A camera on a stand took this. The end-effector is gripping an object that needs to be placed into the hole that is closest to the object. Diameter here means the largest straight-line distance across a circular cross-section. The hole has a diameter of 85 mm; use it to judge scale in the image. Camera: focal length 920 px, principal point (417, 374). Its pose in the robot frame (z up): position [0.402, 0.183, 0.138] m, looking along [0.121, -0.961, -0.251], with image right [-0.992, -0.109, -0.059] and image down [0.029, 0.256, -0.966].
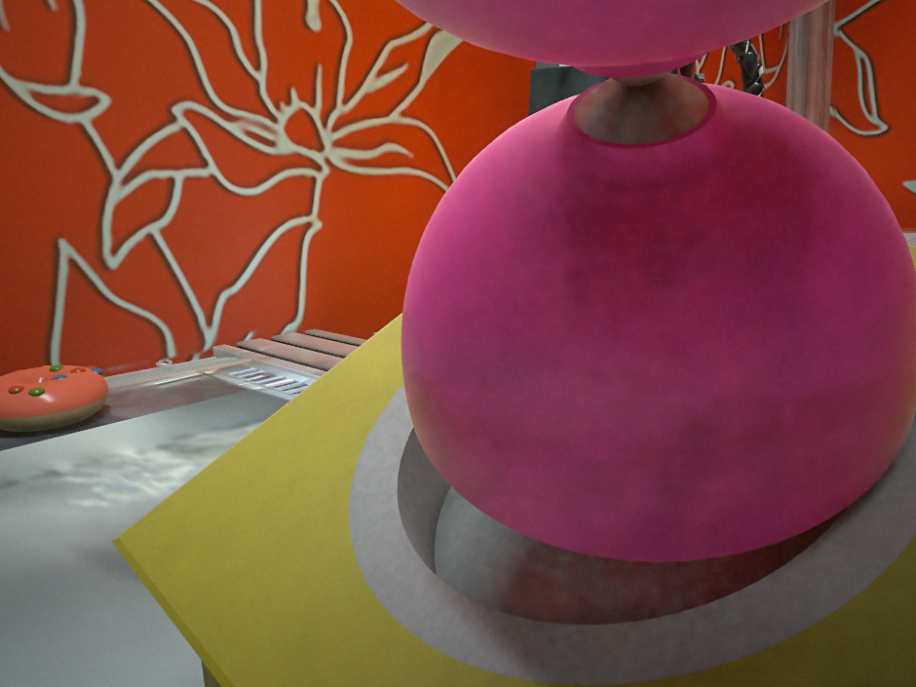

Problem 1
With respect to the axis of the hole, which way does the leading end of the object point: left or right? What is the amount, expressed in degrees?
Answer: left, 10°
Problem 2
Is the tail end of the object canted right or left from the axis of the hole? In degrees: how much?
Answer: right, 10°
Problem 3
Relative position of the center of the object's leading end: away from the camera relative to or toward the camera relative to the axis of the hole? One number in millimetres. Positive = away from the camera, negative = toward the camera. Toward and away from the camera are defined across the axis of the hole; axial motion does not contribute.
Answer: 1.8
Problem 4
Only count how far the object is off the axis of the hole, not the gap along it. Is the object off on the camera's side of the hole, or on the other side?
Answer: the other side
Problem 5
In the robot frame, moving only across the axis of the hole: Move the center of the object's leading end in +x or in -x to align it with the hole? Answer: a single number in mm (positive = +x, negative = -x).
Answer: 7.8
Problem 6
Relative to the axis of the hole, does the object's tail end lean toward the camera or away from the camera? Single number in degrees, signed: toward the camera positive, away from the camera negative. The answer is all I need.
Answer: 8
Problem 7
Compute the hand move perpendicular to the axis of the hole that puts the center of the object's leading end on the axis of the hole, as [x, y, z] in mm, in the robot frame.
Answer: [7.8, 1.5, -3.1]
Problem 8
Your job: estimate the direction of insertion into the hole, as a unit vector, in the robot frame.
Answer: [-0.27, -0.38, -0.88]
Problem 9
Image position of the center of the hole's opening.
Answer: (616, 424)
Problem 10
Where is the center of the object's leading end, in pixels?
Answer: (645, 356)
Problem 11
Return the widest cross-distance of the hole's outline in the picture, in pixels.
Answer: 493 px
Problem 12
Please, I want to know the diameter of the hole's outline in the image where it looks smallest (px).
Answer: 328 px
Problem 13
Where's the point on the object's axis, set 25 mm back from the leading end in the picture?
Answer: (642, 239)
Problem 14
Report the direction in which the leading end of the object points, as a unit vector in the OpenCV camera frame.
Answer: [0.19, 0.70, 0.69]
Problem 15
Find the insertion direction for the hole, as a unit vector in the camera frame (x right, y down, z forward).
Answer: [0.36, 0.75, 0.56]
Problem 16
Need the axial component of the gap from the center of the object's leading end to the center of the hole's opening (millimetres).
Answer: 11.4 mm
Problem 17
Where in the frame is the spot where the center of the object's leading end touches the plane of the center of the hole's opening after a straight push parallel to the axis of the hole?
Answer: (660, 404)
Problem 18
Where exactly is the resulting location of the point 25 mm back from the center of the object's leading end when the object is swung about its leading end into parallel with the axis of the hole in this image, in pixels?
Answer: (609, 235)
